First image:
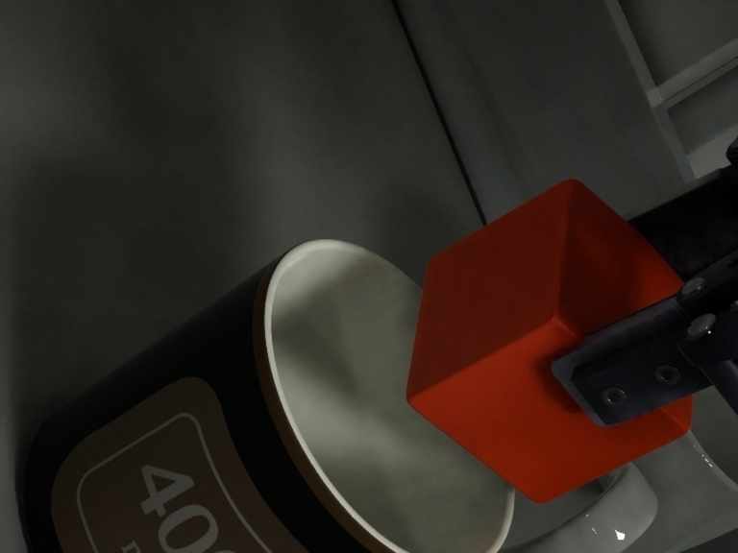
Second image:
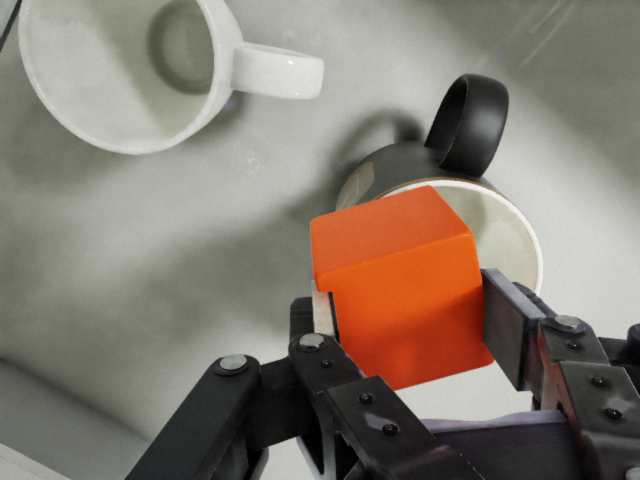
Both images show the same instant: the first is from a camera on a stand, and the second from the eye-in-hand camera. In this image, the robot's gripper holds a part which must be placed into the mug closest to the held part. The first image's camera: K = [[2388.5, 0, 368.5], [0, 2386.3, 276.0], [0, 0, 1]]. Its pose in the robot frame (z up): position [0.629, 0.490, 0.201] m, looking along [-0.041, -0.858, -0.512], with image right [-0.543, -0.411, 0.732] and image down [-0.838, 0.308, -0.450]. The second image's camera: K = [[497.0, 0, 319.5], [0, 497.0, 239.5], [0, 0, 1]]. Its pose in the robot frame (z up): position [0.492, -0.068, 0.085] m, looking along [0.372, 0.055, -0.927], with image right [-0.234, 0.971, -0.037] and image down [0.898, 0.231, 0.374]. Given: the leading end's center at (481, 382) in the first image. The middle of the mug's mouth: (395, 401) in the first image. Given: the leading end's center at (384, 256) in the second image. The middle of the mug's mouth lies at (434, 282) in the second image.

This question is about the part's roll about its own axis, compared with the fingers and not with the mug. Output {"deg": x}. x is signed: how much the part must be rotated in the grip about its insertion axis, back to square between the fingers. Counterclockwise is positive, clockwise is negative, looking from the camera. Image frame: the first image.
{"deg": -13}
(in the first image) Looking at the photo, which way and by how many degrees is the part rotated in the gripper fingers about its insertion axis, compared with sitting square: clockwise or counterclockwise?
counterclockwise, 13°
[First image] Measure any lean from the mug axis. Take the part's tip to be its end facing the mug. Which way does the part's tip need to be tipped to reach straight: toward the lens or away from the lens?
Toward the lens, by 5°.
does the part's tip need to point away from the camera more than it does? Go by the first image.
no
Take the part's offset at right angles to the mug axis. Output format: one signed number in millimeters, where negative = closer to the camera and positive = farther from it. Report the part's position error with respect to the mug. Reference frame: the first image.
27
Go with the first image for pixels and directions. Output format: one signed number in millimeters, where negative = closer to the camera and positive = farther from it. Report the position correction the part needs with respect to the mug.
-27
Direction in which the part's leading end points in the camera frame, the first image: [-0.70, 0.41, 0.58]
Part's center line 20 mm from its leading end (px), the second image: (393, 279)
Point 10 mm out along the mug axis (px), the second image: (439, 293)
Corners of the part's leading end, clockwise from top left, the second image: (308, 218), (430, 182), (454, 292), (342, 323)
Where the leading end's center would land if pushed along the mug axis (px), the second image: (382, 248)
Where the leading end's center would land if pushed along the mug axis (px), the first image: (456, 396)
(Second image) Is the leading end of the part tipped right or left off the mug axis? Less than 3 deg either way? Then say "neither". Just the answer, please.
Left
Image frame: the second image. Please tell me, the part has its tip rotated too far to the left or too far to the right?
Too far to the left.
